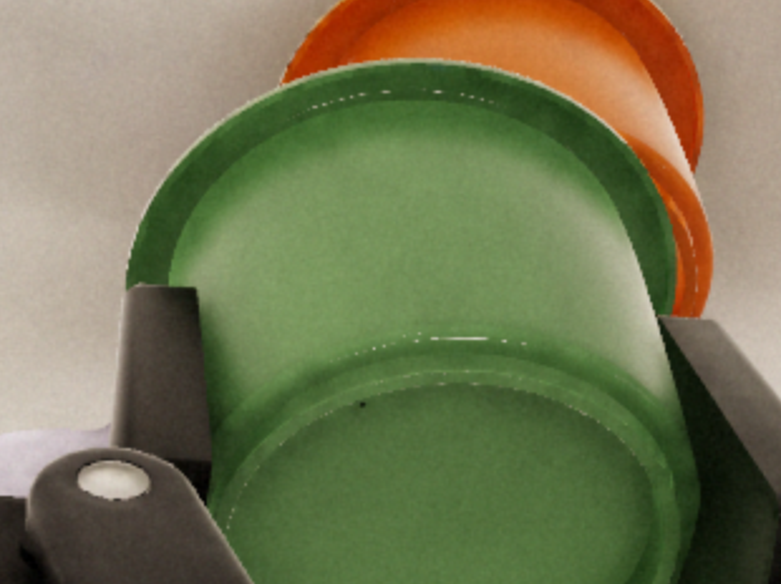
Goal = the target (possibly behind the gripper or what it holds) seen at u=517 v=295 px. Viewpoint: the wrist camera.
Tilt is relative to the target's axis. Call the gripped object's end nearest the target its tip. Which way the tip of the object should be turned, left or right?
It should be turned to the right.
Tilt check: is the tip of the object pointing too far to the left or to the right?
left
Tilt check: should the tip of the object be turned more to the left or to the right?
right
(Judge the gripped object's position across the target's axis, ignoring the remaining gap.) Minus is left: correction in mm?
12.1 mm
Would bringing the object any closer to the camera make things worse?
Yes
